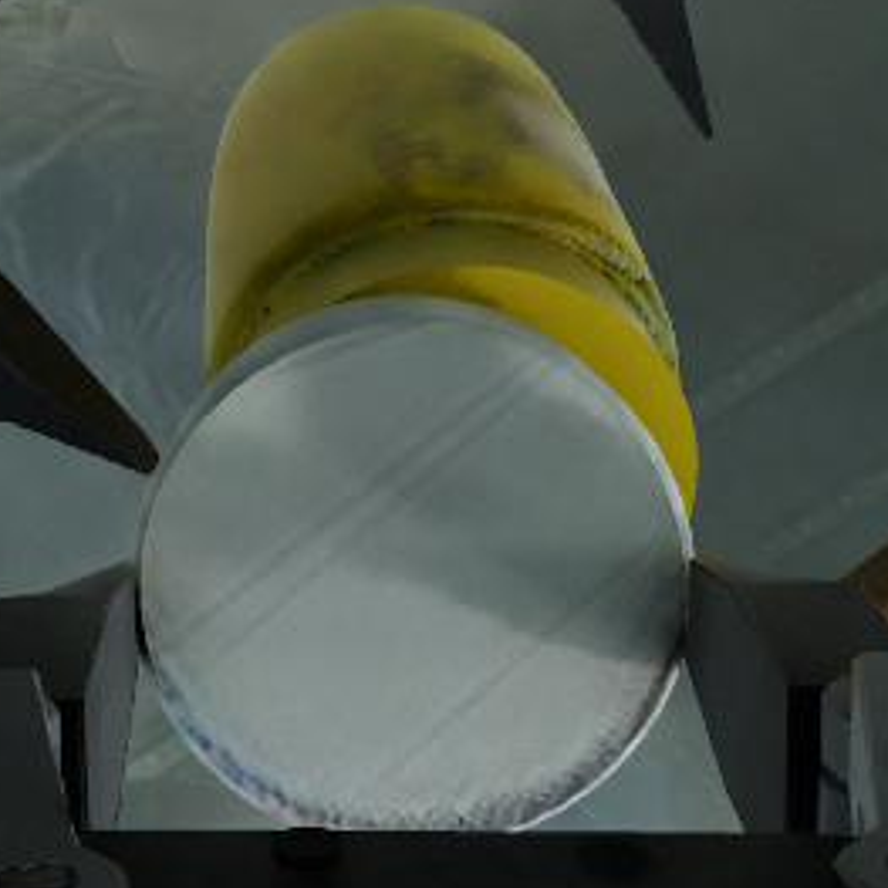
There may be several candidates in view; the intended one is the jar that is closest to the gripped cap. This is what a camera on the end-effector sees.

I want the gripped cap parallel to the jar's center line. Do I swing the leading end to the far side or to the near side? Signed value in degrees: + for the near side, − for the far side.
13
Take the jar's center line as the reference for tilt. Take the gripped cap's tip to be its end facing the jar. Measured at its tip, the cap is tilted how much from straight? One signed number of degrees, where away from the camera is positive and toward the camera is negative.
+13°
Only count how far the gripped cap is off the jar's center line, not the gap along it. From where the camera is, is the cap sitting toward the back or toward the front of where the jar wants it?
back
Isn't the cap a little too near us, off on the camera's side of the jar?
No
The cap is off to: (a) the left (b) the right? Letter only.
a
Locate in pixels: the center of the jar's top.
(460, 482)
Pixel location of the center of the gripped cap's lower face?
(404, 546)
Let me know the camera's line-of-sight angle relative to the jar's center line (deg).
29 degrees
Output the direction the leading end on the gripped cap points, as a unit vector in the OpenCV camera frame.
[0.05, -0.18, 0.98]
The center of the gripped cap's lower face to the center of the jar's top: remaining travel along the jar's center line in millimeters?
7 mm
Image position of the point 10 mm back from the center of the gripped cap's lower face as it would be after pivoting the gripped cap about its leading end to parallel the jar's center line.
(411, 594)
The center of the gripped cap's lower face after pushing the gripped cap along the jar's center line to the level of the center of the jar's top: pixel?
(400, 514)
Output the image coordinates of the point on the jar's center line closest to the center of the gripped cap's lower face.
(466, 513)
